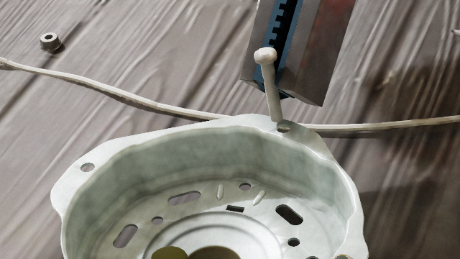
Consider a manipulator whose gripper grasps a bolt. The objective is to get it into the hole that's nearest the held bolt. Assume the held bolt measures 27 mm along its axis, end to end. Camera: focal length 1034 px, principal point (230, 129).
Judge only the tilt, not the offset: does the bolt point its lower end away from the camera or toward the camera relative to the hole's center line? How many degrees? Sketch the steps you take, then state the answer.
Lower end at (277, 119)
20 mm back along its center line: (268, 70)
If it were straight, that would be at (274, 70)
The difference has a component of 0.6 px away from the camera
At about 1.84 px/mm, that's 0.6 / 1.84 = 0.3 mm
Its upper end leans asin(0.3 / 20) = 1° that way, so its lower end points toward the camera
=> toward, 1°

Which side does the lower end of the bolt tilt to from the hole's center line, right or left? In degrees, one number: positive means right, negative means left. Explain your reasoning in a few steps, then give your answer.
Lower end at (277, 119)
20 mm back along its center line: (268, 70)
If it were straight, that would be at (274, 70)
The difference has a component of 5.7 px left
At about 3.15 px/mm, that's 5.7 / 3.15 = 1.8 mm
Its upper end leans asin(1.8 / 20) = 5° that way, so its lower end points right
=> 5

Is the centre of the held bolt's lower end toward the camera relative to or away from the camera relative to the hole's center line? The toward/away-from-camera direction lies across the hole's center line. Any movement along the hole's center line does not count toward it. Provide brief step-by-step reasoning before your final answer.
Lower end at (277, 119), hole at (283, 128)
Gap along the axis ≈ 1.7 mm
Pushed straight in, it lands at (277, 123)
Its miss has a component of 5.2 px away from the camera
Scale that way ≈ 1.9 px/mm
Offset = 5.2 / 1.9 = 2.7 mm
=> away

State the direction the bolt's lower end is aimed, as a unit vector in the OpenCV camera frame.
[0.17, 0.78, 0.61]
